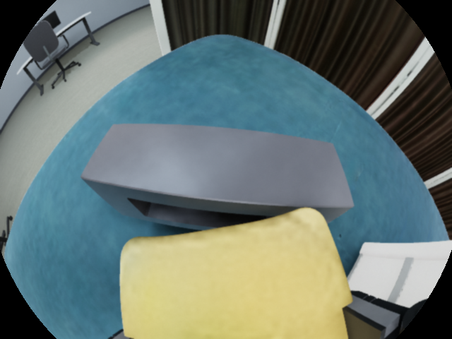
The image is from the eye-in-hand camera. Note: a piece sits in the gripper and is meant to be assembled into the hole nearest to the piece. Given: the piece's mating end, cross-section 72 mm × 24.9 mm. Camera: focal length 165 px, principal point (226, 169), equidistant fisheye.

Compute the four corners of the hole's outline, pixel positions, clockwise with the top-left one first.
(126, 197), (280, 216), (265, 231), (145, 216)

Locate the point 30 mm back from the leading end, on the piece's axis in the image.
(233, 314)

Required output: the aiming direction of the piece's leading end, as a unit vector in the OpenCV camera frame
[-0.16, -0.75, 0.64]

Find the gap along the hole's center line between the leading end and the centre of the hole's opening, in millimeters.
11.5 mm

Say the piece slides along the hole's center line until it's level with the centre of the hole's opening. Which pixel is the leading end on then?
(222, 208)

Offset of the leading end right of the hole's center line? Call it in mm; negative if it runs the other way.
9.4

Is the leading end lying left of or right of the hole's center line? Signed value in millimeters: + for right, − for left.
9.4

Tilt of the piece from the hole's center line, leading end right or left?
left

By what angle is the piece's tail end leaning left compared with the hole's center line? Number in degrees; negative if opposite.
-13.8

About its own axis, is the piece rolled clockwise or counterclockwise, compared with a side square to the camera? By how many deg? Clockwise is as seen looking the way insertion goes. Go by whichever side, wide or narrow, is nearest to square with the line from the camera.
counterclockwise, 5.8 degrees

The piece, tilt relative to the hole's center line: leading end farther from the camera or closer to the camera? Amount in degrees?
farther, 6.5 degrees

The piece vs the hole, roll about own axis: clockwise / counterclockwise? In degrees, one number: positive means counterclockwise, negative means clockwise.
8.9

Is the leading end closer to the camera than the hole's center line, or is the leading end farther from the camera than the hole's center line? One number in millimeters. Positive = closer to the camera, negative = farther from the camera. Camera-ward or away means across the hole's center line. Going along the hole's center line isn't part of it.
17.8

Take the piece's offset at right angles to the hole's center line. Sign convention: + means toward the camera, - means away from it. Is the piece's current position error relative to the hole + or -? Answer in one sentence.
The error is +.
